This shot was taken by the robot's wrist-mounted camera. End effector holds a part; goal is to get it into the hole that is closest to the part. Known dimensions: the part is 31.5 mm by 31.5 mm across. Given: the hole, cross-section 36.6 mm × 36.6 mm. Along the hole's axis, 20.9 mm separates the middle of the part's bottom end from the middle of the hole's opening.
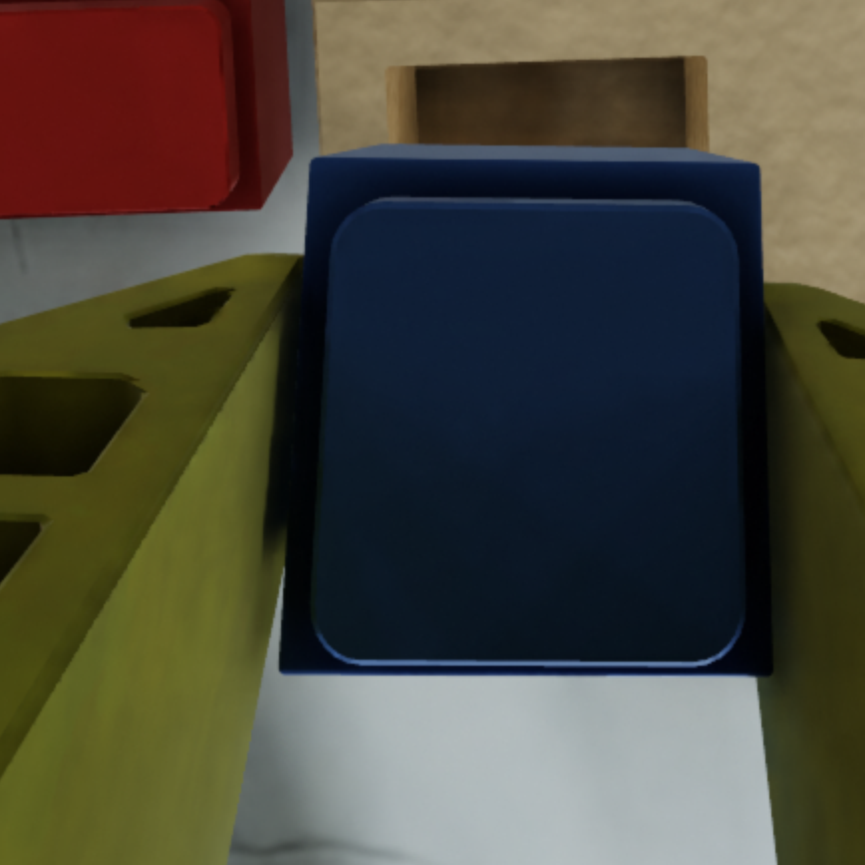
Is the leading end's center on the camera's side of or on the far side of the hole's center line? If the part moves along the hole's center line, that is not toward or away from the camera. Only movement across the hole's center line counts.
far side

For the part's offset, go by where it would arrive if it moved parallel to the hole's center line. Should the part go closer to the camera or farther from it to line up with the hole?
Closer

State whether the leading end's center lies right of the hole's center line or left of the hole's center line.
left

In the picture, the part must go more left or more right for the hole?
More right

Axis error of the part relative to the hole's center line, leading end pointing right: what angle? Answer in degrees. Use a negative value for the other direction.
-1

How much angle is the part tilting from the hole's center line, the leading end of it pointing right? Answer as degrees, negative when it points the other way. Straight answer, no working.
-1

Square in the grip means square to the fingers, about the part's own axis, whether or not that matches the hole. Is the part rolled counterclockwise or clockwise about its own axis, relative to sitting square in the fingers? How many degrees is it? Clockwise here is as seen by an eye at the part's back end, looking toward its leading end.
counterclockwise, 1°

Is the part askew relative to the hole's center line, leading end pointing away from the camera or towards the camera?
away

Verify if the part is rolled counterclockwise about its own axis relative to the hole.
no

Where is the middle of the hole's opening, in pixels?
[551, 216]

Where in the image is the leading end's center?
[532, 313]

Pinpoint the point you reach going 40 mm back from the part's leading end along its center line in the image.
[531, 413]

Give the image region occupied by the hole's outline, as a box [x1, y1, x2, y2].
[384, 55, 714, 374]

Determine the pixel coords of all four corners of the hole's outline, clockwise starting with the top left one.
[384, 66], [706, 55], [714, 363], [399, 374]

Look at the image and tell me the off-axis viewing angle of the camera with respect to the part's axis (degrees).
9°

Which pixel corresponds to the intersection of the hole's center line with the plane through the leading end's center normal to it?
[550, 307]

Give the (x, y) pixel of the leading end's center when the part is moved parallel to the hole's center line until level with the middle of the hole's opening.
[535, 222]
